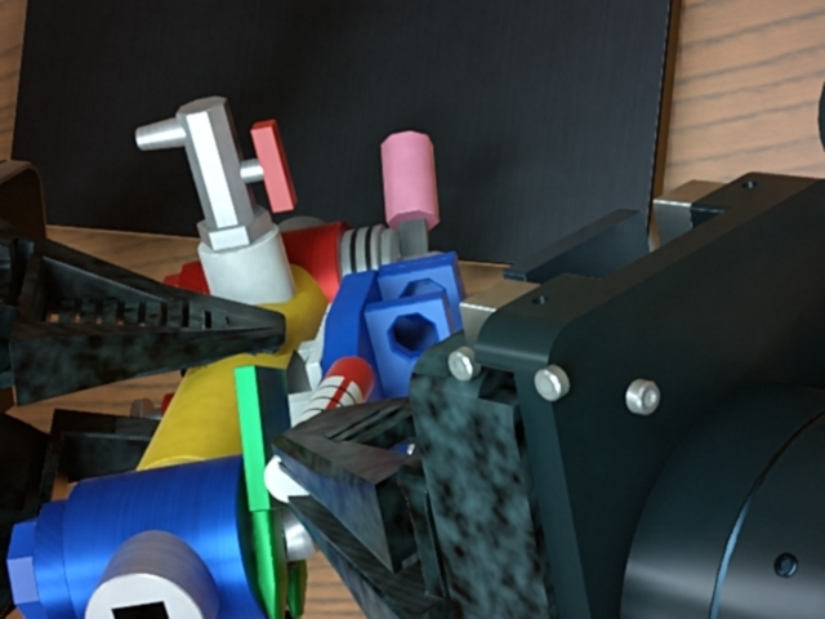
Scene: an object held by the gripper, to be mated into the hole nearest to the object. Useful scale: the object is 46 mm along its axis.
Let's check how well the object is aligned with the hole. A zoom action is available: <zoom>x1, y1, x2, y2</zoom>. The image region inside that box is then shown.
<zoom>280, 250, 480, 450</zoom>
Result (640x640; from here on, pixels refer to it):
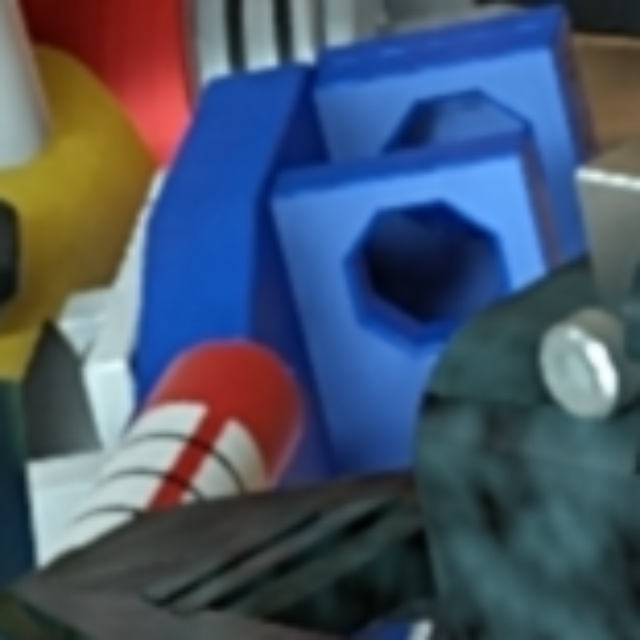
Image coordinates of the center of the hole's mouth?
(428, 278)
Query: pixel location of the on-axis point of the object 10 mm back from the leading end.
(200, 458)
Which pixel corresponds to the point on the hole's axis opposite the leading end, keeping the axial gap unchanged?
(367, 477)
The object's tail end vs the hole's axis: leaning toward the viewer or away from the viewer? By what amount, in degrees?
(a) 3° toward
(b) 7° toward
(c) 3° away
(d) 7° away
c
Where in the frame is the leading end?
(243, 389)
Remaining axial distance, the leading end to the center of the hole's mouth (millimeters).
31.6 mm
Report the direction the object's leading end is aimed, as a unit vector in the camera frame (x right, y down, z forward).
[0.23, -0.38, 0.90]
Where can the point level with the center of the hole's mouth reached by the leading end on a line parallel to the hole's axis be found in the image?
(313, 196)
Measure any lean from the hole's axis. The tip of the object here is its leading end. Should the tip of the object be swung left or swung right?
It should be swung left.
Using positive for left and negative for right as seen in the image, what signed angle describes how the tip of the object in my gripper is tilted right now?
-6°
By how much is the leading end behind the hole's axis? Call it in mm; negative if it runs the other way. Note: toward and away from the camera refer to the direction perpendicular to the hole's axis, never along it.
-2.9
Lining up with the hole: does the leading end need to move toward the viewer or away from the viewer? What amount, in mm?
2.9 mm away
